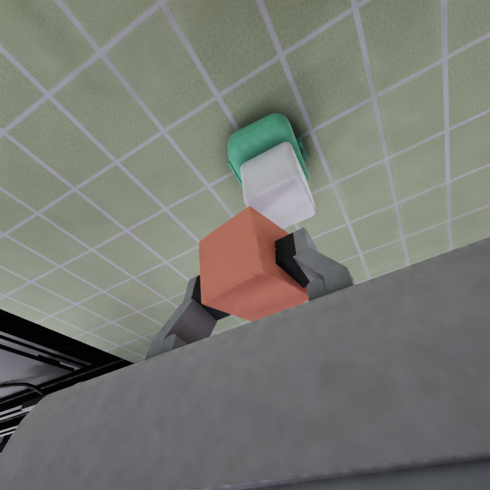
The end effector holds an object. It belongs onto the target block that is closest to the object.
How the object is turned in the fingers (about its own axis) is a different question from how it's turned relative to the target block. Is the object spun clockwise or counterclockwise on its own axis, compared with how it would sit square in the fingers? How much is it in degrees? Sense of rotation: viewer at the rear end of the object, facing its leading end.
counterclockwise, 11.7°
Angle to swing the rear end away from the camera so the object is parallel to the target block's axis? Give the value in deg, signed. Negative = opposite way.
-5.4
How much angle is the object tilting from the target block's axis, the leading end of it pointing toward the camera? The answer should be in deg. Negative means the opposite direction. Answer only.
5.4
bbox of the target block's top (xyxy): [240, 172, 318, 237]
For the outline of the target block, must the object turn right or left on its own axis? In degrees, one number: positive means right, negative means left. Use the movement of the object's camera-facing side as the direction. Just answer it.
15.8
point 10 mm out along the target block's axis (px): (283,220)
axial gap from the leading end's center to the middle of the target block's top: 23 mm
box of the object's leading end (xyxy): [197, 203, 296, 268]
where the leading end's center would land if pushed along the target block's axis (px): (244,211)
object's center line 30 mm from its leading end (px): (255,293)
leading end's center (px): (247,240)
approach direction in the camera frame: [-0.08, -0.72, 0.69]
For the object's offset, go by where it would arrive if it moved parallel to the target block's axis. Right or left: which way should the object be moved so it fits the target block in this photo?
right
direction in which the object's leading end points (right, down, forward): [-0.10, -0.78, 0.62]
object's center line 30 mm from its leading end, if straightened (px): (253,290)
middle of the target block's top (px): (280,208)
